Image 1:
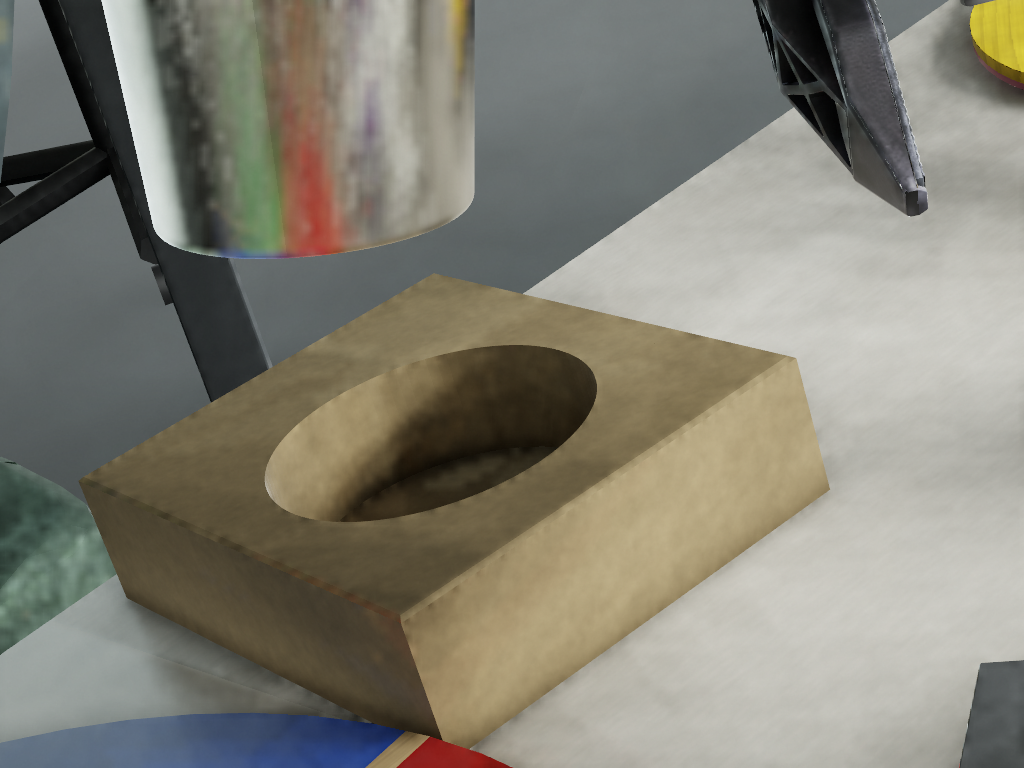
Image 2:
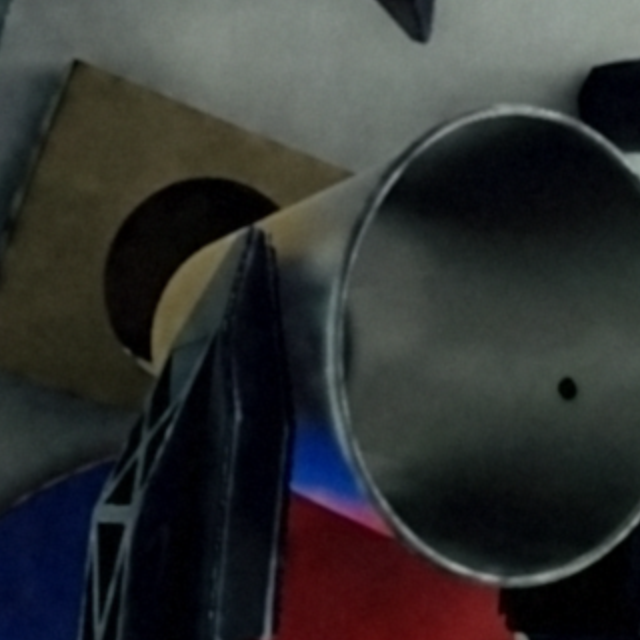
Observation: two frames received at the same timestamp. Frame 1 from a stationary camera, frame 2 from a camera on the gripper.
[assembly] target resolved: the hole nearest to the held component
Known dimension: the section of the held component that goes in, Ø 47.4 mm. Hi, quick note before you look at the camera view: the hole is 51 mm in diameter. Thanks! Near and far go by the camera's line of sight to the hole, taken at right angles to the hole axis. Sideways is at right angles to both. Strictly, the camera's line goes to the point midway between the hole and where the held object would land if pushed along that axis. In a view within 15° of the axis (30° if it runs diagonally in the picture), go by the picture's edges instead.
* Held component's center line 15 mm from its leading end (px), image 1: [303, 108]
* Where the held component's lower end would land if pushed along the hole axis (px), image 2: [203, 312]
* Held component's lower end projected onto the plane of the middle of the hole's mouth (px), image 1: [397, 452]
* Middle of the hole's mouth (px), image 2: [208, 283]
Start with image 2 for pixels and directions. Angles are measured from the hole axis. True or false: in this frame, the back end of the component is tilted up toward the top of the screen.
True
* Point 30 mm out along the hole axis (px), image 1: [368, 246]
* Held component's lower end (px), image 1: [315, 214]
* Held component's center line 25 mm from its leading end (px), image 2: [317, 347]
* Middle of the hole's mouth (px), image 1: [429, 428]
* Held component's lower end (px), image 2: [256, 346]
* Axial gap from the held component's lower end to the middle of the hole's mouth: 38.5 mm
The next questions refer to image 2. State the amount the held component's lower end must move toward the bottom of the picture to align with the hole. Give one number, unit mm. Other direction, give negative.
-6.6
